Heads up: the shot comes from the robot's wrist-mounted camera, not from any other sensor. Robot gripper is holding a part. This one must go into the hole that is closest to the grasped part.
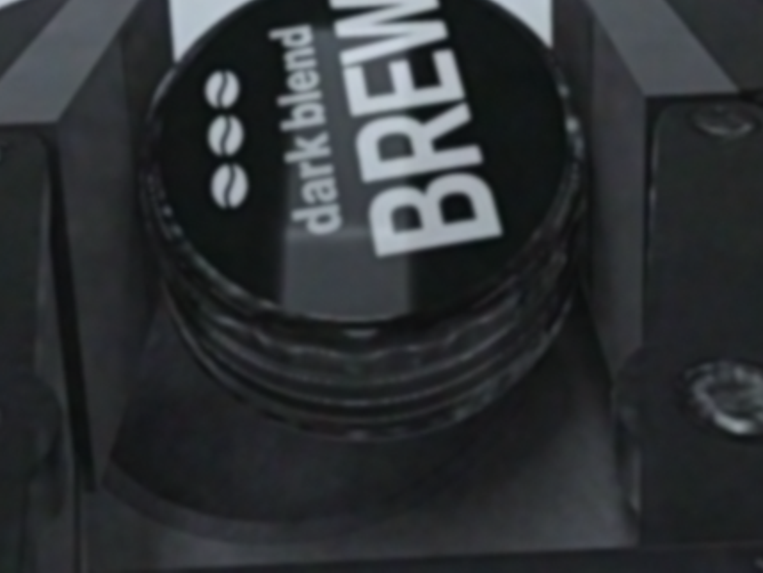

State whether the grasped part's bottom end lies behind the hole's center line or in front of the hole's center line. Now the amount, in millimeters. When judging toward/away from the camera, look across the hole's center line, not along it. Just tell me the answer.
in front, 1.6 mm
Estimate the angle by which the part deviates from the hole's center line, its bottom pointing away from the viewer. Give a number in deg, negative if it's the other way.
13
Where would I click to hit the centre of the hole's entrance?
[302, 295]
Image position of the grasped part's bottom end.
[371, 235]
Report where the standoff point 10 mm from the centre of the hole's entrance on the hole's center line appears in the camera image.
[289, 222]
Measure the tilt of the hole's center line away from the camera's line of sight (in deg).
41°
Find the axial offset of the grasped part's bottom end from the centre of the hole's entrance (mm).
8.2 mm
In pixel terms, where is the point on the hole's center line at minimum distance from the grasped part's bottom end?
[292, 236]
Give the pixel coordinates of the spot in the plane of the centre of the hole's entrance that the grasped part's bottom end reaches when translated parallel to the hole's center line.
[378, 295]
